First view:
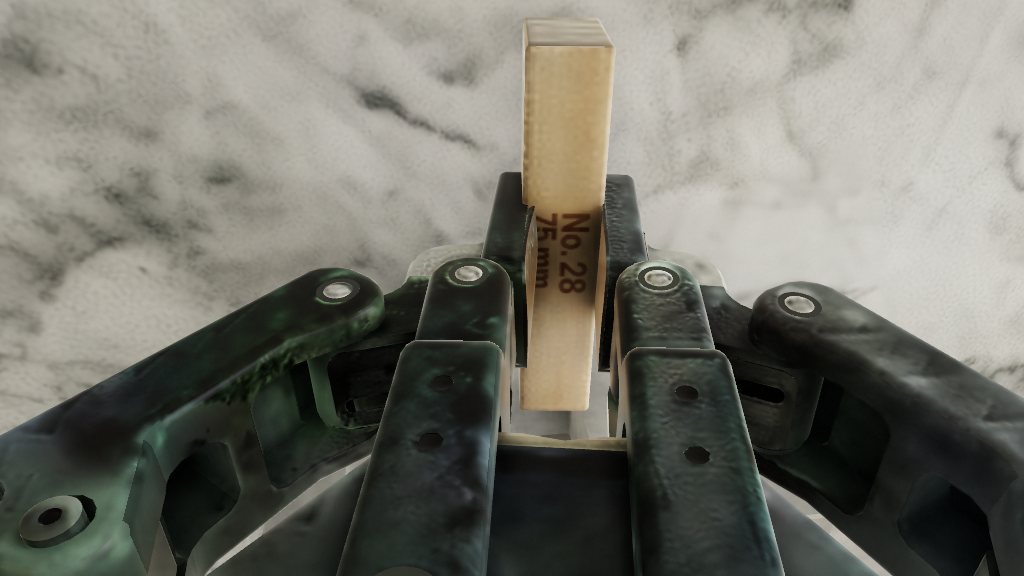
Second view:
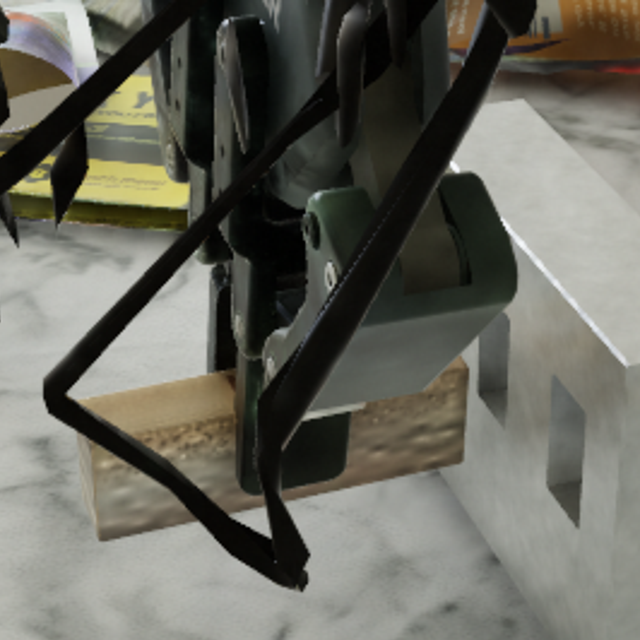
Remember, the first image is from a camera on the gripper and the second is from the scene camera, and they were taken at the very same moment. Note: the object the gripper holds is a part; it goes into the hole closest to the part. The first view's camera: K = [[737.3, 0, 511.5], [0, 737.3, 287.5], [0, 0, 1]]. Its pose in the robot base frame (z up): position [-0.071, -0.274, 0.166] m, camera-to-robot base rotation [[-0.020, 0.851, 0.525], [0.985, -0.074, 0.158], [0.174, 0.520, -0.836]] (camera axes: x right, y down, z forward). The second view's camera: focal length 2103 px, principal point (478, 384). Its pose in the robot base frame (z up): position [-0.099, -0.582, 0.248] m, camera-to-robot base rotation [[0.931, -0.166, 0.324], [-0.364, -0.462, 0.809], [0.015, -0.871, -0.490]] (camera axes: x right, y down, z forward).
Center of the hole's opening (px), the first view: (550, 426)
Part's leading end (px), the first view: (550, 376)
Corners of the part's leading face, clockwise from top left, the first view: (517, 344), (578, 345), (588, 412), (519, 412)
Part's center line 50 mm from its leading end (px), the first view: (560, 165)
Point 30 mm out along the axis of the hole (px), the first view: (556, 313)
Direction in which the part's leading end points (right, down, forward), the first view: [-0.01, 0.86, 0.50]
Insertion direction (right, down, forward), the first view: [-0.02, 0.85, 0.53]
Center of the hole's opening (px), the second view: (493, 357)
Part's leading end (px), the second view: (454, 395)
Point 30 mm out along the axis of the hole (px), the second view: (350, 382)
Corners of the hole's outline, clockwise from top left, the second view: (480, 283), (510, 319), (505, 432), (477, 393)
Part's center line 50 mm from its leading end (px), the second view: (213, 445)
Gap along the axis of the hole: 7.5 mm
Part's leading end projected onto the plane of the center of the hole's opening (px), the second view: (489, 389)
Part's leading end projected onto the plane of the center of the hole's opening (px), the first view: (549, 402)

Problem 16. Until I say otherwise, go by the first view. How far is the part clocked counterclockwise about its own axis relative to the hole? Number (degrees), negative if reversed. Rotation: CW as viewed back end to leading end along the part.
-8

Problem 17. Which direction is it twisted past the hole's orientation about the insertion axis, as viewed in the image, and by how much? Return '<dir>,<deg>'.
clockwise,8

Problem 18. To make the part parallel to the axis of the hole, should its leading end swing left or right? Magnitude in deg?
Left, 1°

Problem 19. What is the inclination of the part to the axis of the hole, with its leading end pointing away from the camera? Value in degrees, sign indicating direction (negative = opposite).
-1

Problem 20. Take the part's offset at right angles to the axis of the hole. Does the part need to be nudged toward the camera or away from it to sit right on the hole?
Toward it

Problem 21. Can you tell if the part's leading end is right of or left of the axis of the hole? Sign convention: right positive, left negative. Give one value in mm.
-0.5

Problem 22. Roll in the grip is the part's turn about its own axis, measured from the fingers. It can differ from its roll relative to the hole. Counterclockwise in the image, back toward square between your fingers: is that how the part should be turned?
No
